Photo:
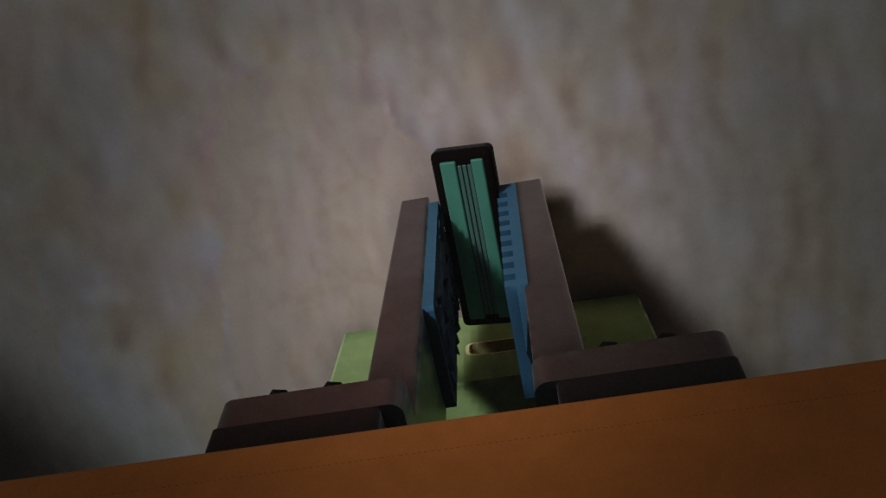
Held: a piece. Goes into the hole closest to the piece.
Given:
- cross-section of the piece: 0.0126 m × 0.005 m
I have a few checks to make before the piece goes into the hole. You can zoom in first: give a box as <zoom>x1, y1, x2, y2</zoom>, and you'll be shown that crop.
<zoom>340, 80, 660, 400</zoom>
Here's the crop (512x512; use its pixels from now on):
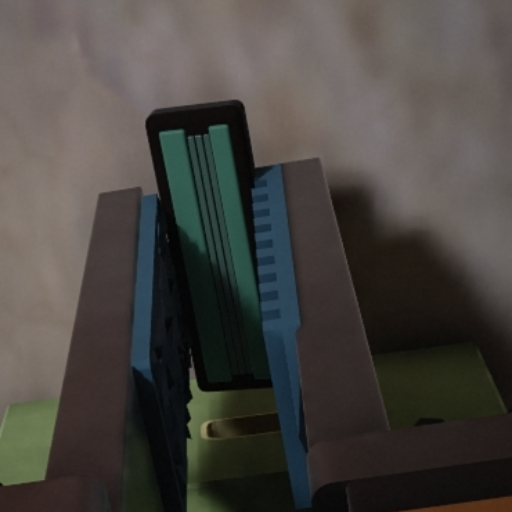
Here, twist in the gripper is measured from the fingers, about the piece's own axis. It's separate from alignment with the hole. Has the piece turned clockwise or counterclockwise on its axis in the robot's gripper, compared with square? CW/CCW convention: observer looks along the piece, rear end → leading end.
Clockwise
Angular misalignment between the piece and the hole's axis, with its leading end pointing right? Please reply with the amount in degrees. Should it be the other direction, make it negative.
2
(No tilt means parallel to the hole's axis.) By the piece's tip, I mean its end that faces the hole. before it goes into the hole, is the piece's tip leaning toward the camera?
no
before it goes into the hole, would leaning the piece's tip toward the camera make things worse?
no
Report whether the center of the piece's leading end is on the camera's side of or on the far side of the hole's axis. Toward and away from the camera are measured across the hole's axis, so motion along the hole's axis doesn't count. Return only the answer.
Camera's side
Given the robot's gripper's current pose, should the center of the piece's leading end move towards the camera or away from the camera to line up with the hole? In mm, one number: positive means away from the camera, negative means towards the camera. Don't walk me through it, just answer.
1.8
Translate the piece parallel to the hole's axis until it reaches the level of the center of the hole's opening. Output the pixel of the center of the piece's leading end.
[251, 430]
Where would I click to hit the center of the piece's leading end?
[244, 384]
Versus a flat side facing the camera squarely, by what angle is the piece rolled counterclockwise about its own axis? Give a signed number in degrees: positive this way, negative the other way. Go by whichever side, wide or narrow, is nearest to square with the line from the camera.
-14
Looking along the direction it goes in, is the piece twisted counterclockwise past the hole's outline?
No.
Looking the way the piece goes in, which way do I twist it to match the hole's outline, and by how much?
Counterclockwise, 11°
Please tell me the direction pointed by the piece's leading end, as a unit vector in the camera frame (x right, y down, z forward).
[0.18, 0.90, 0.39]
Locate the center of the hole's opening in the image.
[254, 424]
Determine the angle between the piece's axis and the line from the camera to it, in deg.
62
